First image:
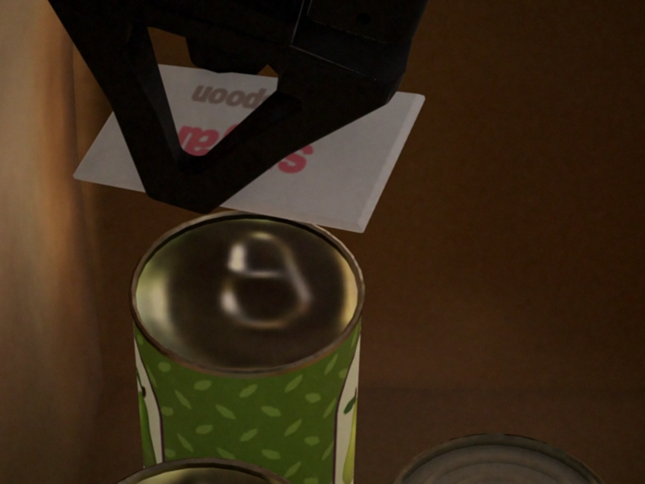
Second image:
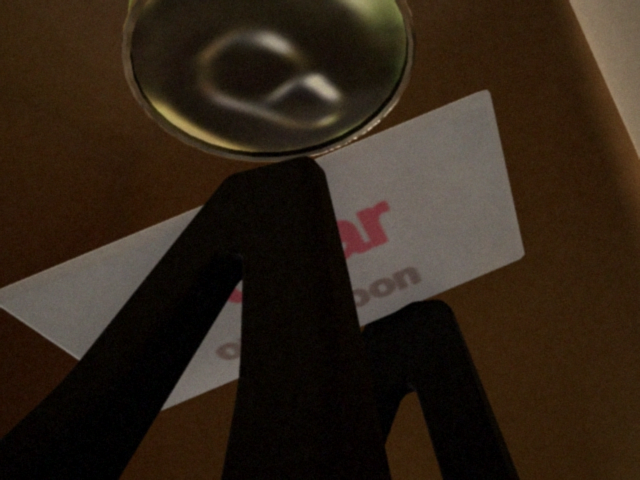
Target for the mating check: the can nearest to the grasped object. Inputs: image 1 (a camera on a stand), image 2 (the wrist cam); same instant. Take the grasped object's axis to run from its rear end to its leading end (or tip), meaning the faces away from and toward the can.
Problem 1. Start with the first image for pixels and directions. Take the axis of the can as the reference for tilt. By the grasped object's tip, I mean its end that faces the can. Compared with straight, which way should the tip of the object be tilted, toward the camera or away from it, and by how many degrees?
Toward the camera, 2.4°
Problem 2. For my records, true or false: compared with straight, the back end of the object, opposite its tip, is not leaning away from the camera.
True
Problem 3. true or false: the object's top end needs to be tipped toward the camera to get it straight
false
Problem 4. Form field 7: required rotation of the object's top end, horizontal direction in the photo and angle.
Right, 14.6°
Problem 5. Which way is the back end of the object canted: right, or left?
It's canted left.
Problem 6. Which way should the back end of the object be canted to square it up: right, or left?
It should be canted right.
